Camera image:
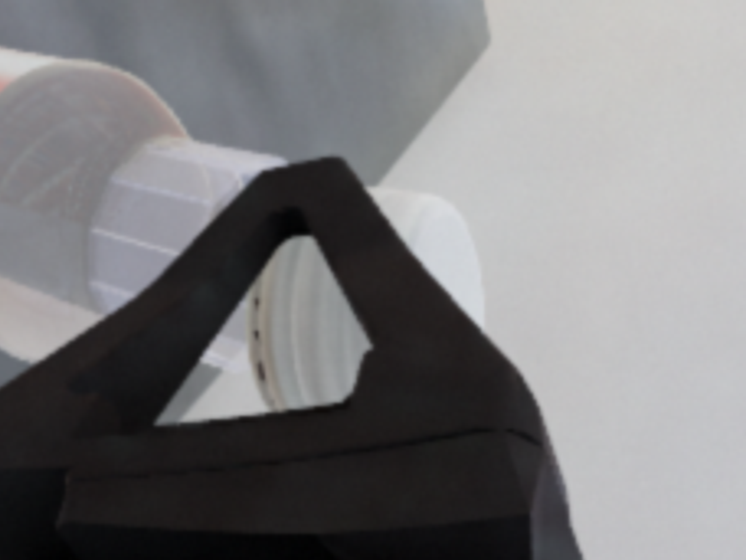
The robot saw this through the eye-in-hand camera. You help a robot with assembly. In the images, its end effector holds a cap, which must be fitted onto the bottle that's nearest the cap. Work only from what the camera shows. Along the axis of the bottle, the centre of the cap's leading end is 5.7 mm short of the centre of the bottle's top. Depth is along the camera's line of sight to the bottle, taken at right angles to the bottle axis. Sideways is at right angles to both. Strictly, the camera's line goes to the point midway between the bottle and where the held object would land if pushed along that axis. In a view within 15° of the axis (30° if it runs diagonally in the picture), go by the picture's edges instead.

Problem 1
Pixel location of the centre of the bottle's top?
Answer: (259, 266)
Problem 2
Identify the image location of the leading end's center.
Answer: (304, 316)
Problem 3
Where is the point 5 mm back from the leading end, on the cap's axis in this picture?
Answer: (332, 317)
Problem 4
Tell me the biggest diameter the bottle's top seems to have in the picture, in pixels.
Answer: 216
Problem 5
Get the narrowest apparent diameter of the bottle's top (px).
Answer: 129
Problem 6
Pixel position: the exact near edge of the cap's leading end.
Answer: (245, 301)
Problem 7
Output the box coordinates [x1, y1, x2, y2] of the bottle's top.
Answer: [186, 158, 322, 371]
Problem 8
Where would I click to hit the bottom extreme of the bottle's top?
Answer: (232, 372)
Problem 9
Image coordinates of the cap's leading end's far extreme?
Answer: (354, 328)
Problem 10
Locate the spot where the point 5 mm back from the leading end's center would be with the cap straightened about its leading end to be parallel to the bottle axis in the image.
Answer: (330, 323)
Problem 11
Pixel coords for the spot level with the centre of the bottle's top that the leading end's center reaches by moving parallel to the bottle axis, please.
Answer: (276, 309)
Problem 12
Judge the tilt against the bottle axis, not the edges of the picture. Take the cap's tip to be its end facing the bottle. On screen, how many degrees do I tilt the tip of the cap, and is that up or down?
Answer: 11°, up
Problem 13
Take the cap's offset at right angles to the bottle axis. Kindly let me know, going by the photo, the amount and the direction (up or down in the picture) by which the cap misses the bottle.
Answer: Down, 6.3 mm
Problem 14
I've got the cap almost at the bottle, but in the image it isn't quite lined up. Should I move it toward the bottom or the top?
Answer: top
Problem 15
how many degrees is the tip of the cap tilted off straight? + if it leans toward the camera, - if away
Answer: +5°
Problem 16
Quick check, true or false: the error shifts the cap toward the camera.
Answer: False
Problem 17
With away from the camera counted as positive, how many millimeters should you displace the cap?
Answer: -7.7 mm
